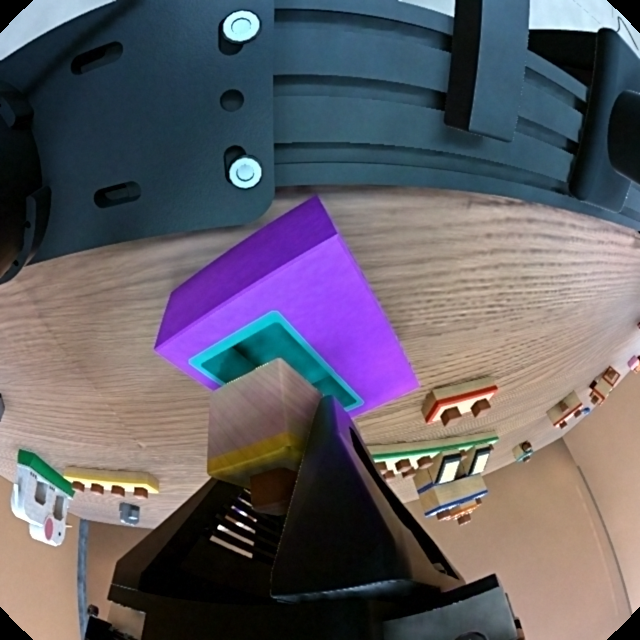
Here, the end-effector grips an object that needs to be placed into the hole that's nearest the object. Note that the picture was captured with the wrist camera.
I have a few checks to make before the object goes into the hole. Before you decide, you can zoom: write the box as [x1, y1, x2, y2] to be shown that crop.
[100, 200, 410, 510]
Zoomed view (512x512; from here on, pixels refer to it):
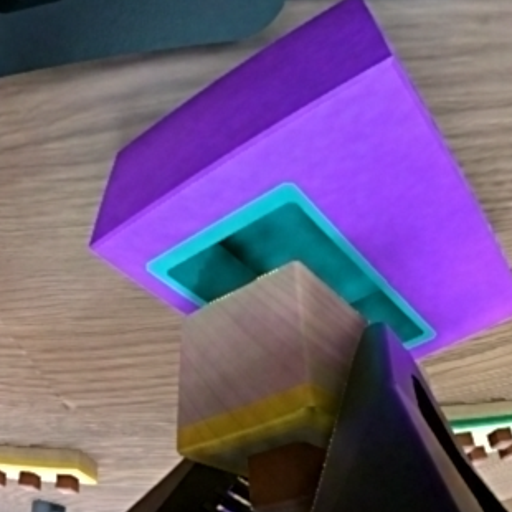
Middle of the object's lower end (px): [319, 348]
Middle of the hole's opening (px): [311, 309]
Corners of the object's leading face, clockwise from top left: [179, 315], [296, 254], [427, 368], [334, 405]
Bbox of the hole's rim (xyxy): [163, 199, 425, 376]
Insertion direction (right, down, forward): [-0.18, -0.67, 0.72]
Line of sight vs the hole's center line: 56°
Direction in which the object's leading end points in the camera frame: [-0.17, -0.66, 0.73]

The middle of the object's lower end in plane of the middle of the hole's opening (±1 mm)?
No
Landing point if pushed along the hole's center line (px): [314, 314]

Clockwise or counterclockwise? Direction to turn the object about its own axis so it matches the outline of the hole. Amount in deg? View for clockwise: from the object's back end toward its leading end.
Clockwise, 1°

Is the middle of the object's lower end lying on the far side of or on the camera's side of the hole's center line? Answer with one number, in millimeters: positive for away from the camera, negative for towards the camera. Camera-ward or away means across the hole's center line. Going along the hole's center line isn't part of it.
2.3

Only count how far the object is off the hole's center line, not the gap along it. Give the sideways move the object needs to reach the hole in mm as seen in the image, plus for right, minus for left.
-0.7 mm

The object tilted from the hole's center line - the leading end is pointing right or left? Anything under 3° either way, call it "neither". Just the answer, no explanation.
neither

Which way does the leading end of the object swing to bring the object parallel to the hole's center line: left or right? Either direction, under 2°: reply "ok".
ok

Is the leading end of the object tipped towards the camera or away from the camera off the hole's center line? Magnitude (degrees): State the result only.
Away, 1°

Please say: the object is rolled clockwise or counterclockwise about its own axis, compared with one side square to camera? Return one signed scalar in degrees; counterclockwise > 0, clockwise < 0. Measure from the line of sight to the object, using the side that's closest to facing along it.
30
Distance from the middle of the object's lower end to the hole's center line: 2.4 mm
